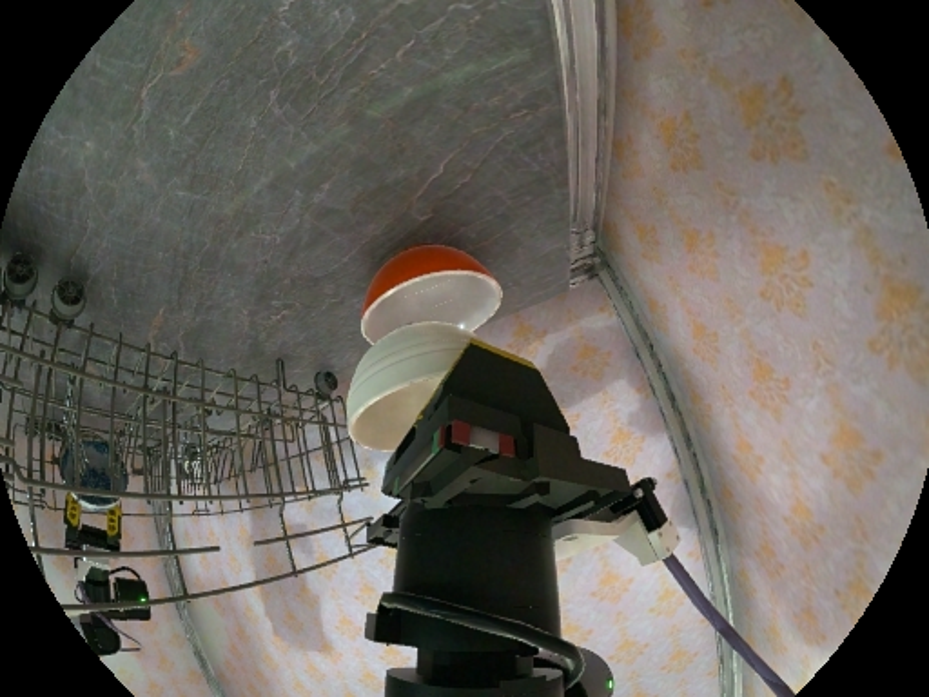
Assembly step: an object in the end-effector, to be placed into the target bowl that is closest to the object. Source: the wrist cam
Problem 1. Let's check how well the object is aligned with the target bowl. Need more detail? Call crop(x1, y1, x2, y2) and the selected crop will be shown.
crop(200, 90, 560, 450)
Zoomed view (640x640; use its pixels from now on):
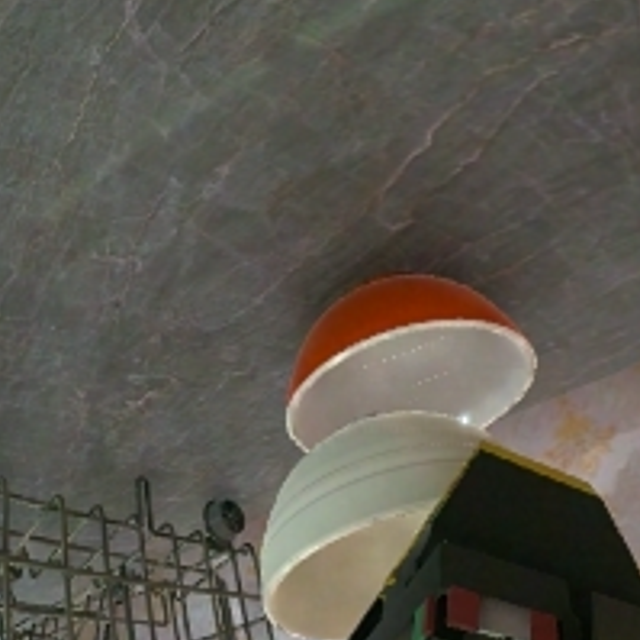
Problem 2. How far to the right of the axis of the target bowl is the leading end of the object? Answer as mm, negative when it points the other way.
-19.6
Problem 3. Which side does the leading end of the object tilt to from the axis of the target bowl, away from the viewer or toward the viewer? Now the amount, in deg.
11 degrees away
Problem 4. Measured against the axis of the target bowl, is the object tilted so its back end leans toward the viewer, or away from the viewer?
toward
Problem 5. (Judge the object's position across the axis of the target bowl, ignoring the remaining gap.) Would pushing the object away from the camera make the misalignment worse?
No
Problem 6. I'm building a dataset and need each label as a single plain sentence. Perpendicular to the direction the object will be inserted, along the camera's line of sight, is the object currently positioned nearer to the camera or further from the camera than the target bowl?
It is positioned nearer to the camera.
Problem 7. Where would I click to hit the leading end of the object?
[381, 449]
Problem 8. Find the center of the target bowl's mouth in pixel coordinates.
[415, 404]
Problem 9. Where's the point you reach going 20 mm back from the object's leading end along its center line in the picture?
[392, 488]
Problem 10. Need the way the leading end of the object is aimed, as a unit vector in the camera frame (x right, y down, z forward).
[-0.29, -0.80, 0.53]
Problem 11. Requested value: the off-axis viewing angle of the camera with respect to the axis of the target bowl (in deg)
62
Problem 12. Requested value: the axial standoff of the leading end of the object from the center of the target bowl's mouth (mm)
22.2
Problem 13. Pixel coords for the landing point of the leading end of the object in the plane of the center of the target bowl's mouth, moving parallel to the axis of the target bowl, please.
[369, 404]
